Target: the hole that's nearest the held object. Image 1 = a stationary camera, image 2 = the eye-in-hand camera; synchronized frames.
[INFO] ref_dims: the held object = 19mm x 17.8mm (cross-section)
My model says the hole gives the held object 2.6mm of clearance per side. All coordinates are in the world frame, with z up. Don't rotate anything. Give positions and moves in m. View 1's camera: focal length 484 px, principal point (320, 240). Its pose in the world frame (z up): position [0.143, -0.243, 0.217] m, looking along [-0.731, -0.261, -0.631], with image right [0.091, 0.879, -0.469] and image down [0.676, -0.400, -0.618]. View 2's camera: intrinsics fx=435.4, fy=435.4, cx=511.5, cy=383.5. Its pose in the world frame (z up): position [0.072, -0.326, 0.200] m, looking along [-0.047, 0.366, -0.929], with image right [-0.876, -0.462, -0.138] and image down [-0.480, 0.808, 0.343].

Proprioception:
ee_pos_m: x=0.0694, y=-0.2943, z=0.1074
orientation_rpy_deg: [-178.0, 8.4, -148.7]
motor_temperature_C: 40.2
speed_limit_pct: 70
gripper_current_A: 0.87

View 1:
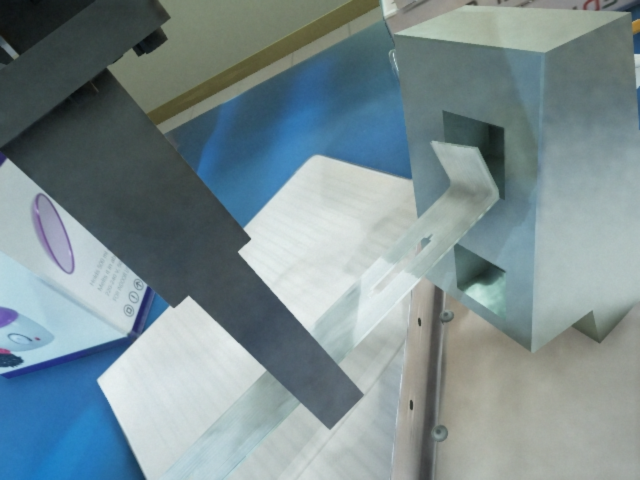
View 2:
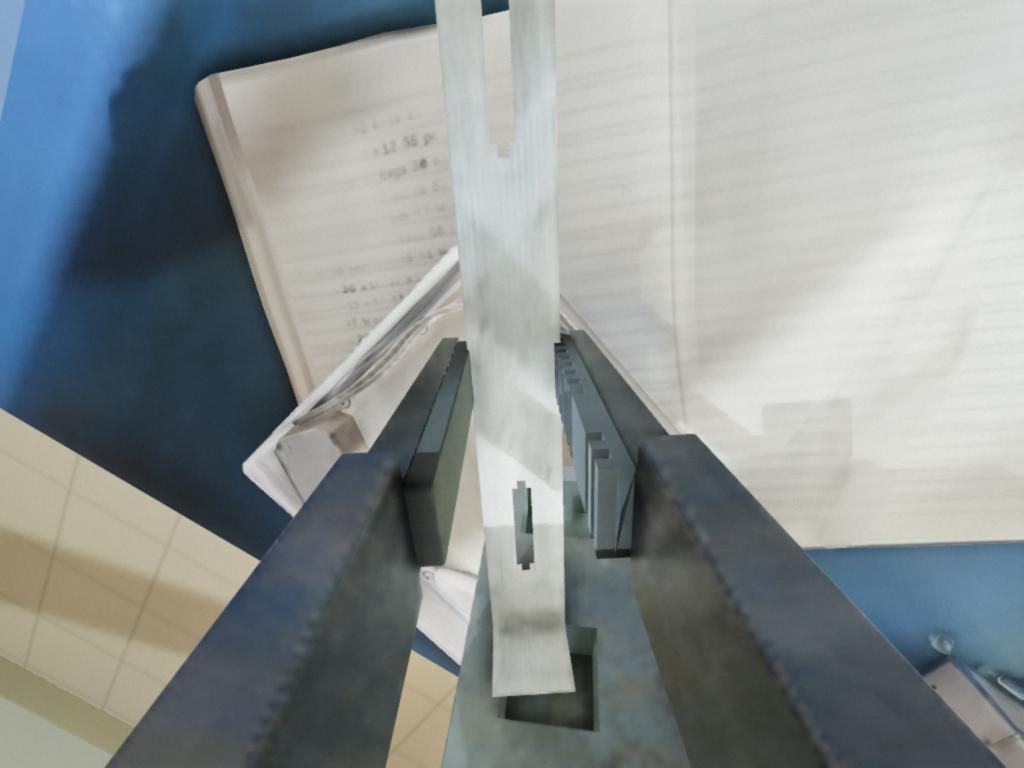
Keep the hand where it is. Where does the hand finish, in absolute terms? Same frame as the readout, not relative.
x=0.0694, y=-0.2943, z=0.1074
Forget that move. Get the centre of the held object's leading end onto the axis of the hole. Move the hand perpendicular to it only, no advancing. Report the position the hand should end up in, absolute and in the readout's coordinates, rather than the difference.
x=0.0653, y=-0.2966, z=0.1070
